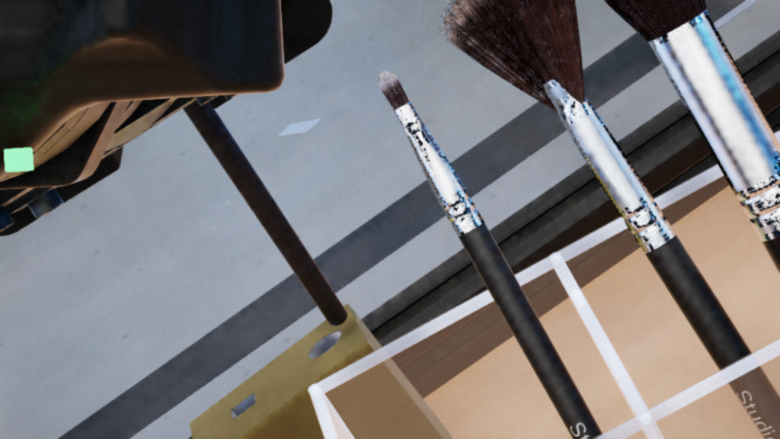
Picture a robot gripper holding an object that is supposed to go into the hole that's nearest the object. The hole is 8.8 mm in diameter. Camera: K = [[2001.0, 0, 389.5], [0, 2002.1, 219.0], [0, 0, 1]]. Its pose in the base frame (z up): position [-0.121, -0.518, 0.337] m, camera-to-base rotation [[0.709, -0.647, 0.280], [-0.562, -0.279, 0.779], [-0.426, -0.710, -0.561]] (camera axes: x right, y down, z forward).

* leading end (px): [341, 322]
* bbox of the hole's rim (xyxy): [309, 331, 340, 357]
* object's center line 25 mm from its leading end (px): [283, 235]
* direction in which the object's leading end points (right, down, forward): [0.51, 0.80, 0.32]
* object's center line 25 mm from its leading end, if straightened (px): [276, 239]
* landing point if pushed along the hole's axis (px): [347, 329]
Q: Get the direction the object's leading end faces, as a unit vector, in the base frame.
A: [-0.06, -0.26, -0.96]
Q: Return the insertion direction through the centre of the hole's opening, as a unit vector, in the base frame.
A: [0.00, -0.32, -0.95]
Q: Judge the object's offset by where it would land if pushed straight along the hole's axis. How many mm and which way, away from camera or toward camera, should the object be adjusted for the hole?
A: 1.8 mm away from the camera.
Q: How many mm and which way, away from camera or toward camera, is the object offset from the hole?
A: 1.8 mm toward the camera.
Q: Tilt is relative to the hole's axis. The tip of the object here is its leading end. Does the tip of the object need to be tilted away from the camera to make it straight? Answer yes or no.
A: no
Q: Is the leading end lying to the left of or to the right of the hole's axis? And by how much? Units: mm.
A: right, 6.1 mm
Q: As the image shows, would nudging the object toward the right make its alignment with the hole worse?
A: Yes
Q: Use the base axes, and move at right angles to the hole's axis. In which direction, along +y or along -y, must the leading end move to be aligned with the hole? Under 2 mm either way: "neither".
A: +y
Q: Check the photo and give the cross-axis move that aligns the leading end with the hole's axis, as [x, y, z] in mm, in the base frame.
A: [-5.5, 3.0, -1.0]
